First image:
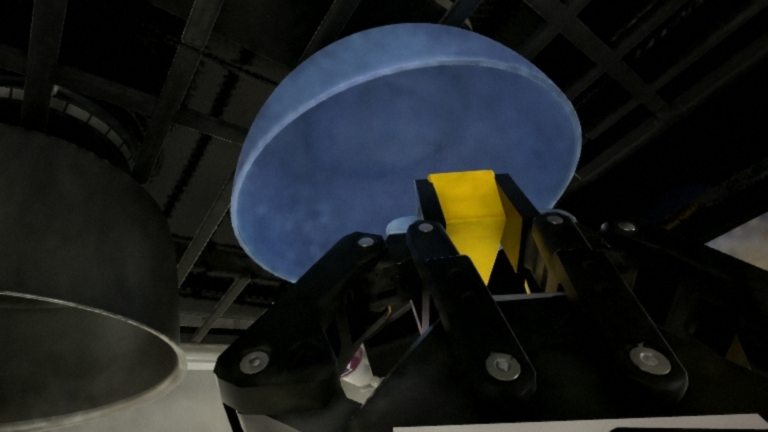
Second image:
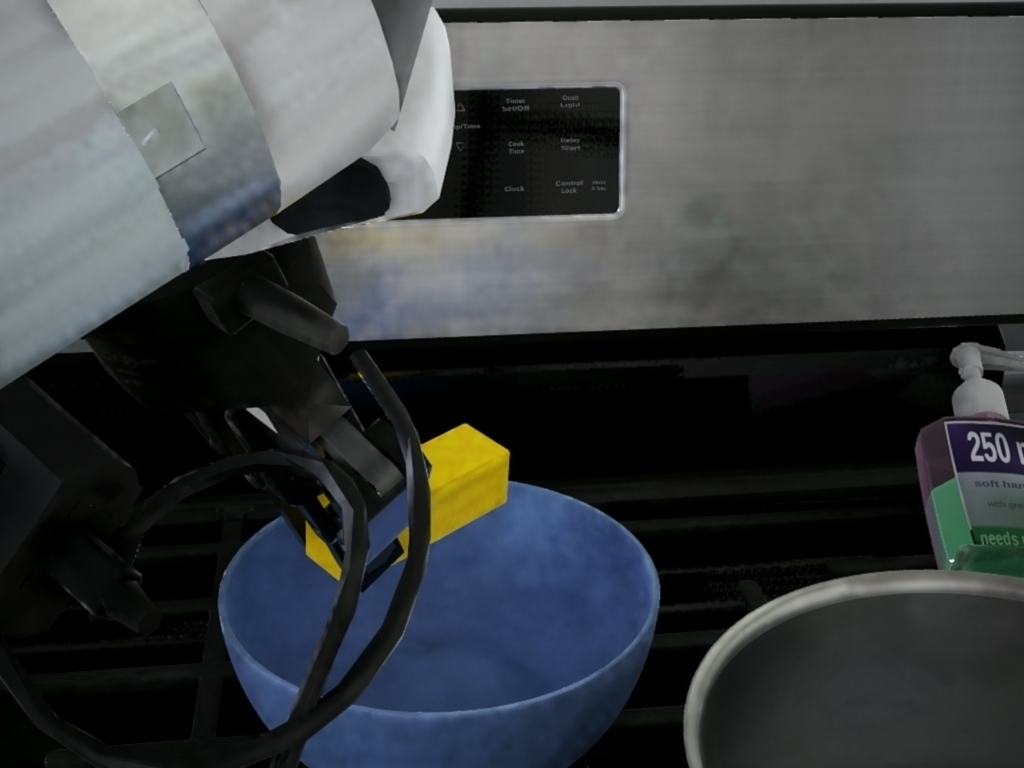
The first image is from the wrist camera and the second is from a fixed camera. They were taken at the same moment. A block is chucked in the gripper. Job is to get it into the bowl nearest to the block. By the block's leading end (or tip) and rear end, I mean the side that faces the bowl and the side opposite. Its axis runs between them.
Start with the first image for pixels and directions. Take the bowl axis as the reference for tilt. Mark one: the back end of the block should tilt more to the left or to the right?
right
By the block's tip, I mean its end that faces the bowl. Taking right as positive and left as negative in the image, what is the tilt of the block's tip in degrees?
6.1°
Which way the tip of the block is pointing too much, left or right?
It points too much to the right.
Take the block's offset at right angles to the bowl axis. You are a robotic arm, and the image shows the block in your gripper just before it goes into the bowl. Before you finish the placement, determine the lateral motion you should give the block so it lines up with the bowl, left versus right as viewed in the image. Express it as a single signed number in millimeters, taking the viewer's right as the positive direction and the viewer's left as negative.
-15 mm
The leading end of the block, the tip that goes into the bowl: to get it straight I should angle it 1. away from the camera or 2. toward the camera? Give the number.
2
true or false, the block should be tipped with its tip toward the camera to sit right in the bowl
true
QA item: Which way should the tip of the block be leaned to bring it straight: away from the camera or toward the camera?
The tip should be leaned 4.9° toward the camera.
